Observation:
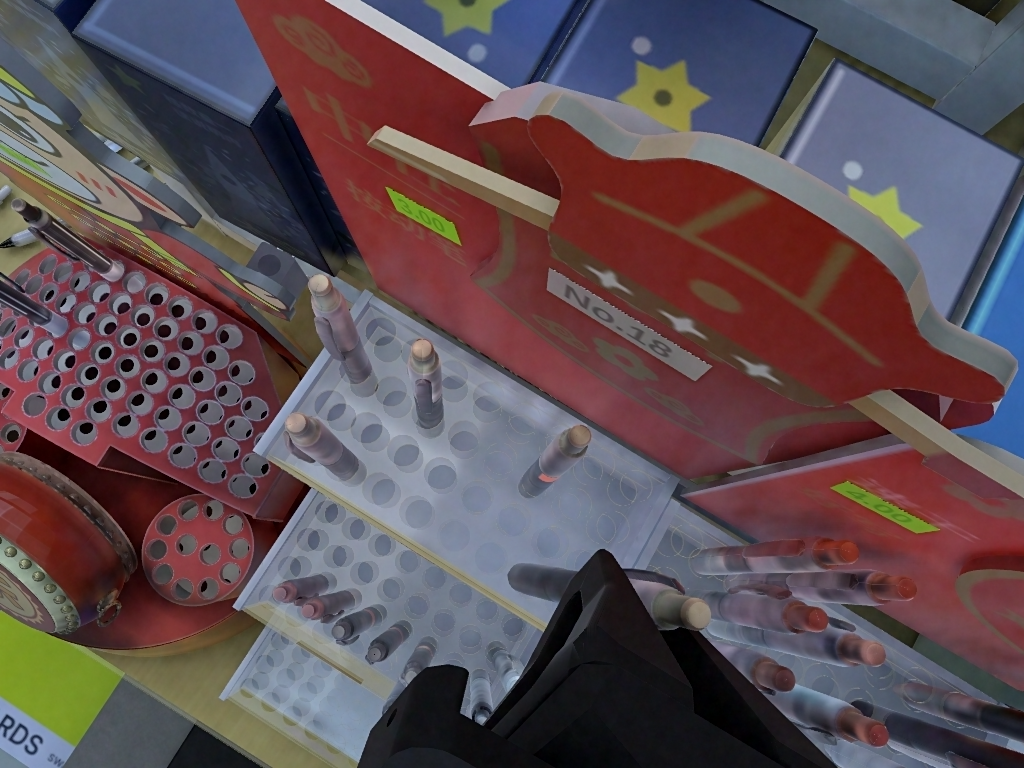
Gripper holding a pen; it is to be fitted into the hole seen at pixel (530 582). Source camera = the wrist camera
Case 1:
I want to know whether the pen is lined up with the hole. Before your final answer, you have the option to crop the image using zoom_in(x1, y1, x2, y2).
zoom_in(450, 510, 580, 640)
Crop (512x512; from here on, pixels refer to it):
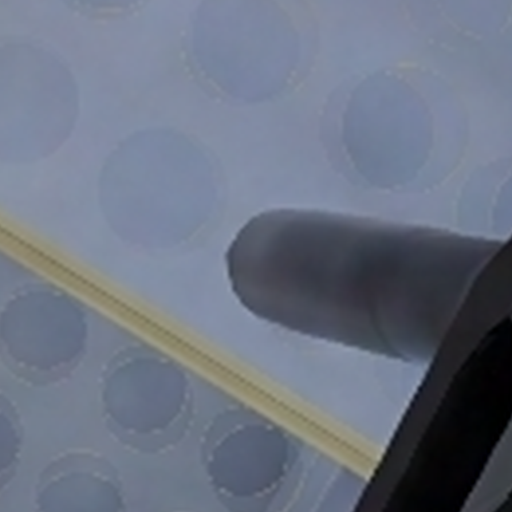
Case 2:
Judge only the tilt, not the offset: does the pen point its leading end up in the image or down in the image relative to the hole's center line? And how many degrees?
0°
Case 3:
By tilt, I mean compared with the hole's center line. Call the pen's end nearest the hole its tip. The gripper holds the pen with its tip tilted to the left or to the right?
The tip is tilted to the left.
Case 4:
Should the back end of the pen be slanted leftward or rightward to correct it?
It should be slanted leftward.
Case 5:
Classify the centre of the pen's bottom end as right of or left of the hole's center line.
left
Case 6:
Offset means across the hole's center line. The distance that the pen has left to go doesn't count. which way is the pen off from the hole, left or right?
left
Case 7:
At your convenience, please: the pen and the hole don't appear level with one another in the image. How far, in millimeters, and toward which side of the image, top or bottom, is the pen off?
Toward the top, 3 mm
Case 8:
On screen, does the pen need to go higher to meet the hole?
No
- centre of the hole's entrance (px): (315, 286)
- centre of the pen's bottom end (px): (243, 257)
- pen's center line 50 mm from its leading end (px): (403, 291)
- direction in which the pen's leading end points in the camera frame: [-0.26, 0.19, 0.95]
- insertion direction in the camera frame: [-0.04, 0.20, 0.98]
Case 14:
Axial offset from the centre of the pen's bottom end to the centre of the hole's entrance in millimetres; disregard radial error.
Can't tell exactly from nearly end-on: roughly 0 to 13 mm. A look from the side would settle it.
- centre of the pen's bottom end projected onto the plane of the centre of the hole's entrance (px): (242, 255)
